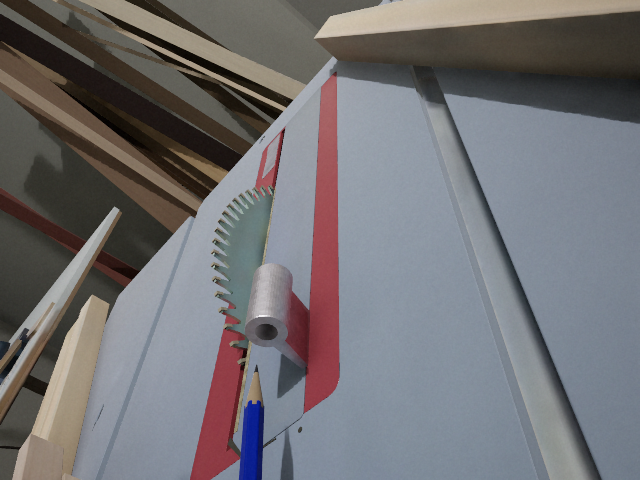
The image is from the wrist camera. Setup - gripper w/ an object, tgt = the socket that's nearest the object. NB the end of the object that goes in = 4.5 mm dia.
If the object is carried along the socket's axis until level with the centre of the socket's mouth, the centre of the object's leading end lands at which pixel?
[261, 331]
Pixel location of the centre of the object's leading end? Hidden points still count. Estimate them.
[256, 364]
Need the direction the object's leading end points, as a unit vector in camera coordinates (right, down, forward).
[-0.06, -0.51, 0.86]
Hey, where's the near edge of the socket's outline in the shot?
[267, 323]
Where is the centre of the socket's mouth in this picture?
[266, 332]
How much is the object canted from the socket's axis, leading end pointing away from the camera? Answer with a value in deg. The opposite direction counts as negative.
6
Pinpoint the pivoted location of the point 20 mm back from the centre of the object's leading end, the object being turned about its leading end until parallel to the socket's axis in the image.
[250, 410]
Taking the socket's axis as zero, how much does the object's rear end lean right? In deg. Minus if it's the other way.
3
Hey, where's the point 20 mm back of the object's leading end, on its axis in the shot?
[254, 407]
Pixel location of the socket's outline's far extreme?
[265, 340]
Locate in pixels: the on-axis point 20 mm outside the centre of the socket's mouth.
[261, 372]
